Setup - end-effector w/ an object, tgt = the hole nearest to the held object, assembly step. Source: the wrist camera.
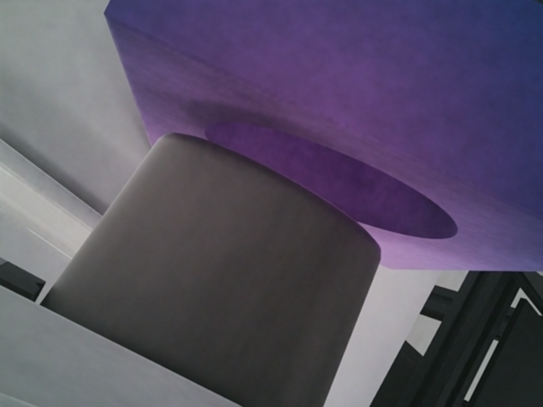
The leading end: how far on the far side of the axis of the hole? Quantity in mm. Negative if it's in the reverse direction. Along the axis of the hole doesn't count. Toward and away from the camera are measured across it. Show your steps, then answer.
Leading end at [272, 193], hole at [326, 185]
Gap along the axis ≈ 10.1 mm
Pushed straight in, it lands at [288, 157]
Its miss has a component of 11.2 px towards the camera
Scale that way ≈ 0.84 px/mm
Offset = 11.2 / 0.84 = 13.3 mm
Final answer: -13.3
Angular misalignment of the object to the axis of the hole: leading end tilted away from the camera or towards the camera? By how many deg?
0°
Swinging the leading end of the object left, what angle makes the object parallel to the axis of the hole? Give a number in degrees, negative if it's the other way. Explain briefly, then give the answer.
Leading end at [272, 193]
30 mm back along its center line: [214, 301]
If it were straight, that would be at [224, 306]
The difference has a component of 10.9 px left
At about 4.15 px/mm, that's 10.9 / 4.15 = 2.6 mm
Its tail end leans asin(2.6 / 30) = 5° that way, so its leading end points right
Final answer: 5
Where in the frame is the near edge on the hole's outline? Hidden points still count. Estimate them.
[346, 154]
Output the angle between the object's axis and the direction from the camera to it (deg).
81
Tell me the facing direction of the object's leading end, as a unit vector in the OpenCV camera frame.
[0.47, -0.87, 0.15]
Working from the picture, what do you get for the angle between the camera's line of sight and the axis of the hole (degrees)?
78
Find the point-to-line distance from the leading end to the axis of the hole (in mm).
17.9
